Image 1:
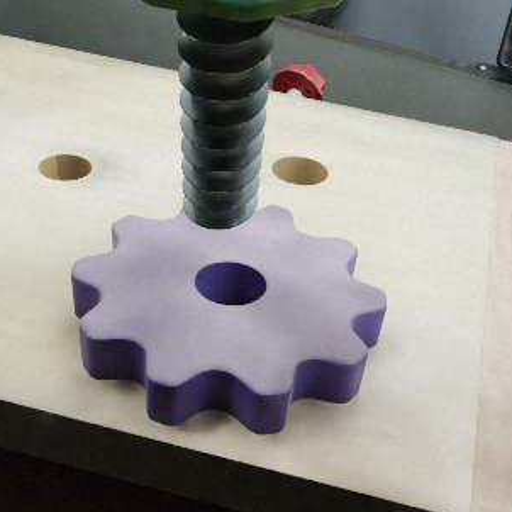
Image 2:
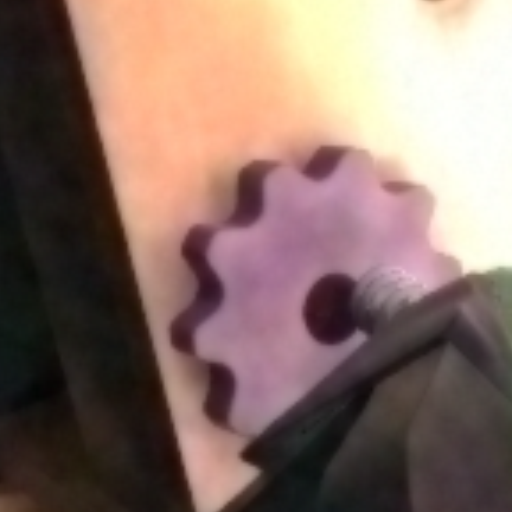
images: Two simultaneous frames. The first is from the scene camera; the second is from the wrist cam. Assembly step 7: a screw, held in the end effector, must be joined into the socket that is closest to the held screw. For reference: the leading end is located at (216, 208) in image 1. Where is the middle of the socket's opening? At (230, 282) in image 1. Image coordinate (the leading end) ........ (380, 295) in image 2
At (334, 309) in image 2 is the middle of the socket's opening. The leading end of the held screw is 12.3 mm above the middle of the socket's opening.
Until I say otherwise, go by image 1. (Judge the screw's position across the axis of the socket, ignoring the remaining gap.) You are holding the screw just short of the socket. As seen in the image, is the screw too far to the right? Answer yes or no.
No
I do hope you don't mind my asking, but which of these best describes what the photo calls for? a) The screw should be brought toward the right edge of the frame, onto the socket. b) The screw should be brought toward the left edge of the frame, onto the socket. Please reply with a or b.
a
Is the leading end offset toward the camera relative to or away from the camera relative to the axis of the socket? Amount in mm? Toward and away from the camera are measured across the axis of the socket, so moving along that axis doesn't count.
away, 2.4 mm
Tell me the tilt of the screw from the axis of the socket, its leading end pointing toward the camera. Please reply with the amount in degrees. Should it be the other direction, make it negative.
-17
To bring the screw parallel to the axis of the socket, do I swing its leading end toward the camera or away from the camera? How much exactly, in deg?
toward, 17 degrees
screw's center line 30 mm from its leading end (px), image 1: (220, 41)
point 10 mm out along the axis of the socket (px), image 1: (234, 231)
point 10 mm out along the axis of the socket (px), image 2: (368, 318)
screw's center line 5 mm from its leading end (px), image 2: (391, 304)
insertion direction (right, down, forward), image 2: [-0.46, -0.19, 0.87]
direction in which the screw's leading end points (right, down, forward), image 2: [-0.20, -0.34, 0.92]
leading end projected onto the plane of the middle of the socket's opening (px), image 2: (337, 286)
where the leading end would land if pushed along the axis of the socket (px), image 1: (212, 272)
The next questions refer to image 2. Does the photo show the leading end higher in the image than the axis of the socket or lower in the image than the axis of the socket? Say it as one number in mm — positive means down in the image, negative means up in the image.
-3.9
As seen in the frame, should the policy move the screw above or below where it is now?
Below
